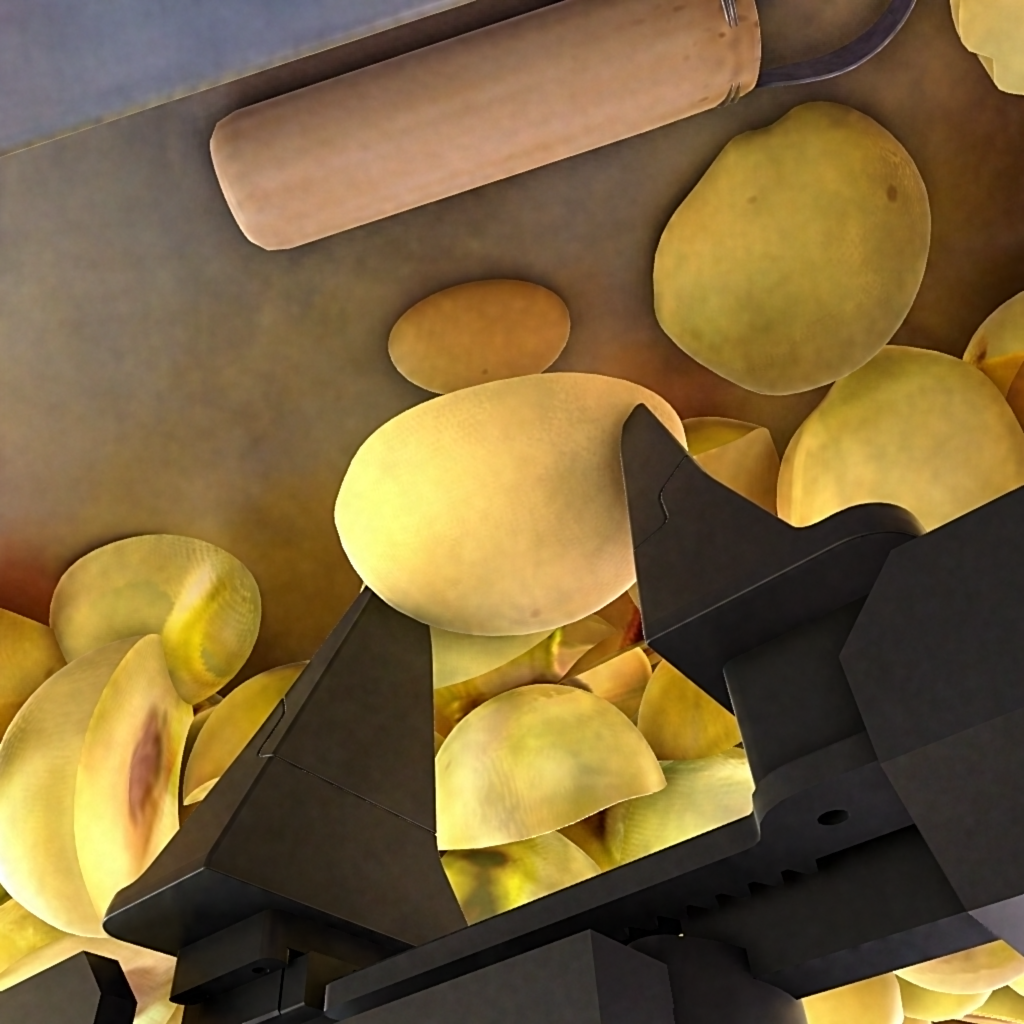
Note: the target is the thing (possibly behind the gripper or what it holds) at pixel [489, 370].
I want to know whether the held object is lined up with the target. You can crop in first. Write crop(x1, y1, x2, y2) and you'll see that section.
crop(260, 190, 770, 700)
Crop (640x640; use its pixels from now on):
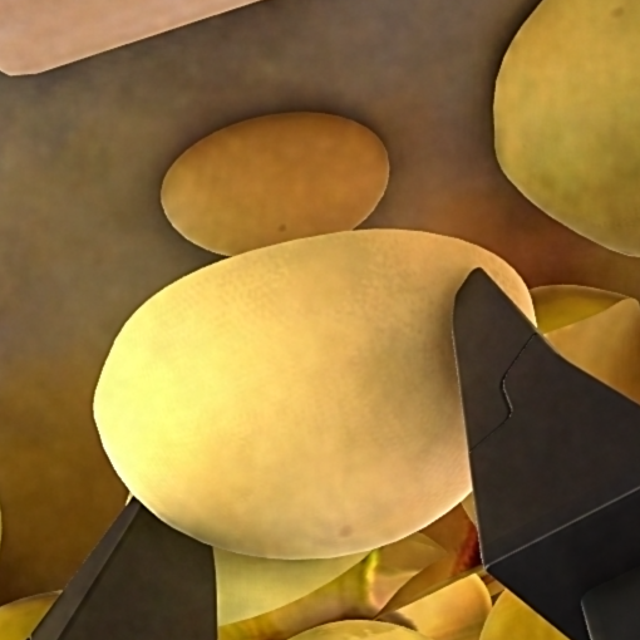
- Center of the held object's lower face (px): [316, 370]
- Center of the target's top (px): [288, 227]
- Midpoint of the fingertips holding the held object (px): [318, 390]
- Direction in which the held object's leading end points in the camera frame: [-0.22, -0.78, 0.58]
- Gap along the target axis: 32.4 mm
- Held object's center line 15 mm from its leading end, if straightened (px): [337, 442]
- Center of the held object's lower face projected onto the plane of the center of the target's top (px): [278, 239]

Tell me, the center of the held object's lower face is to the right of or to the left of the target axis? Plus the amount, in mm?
2.3 mm left

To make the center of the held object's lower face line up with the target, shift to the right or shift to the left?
Right

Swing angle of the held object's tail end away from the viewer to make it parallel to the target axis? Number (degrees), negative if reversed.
-5

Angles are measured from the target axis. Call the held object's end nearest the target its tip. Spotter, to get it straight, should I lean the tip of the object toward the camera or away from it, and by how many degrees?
Away from the camera, 5°

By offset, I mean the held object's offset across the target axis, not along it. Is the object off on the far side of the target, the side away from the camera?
Yes

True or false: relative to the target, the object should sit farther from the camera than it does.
False
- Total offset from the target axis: 3.1 mm
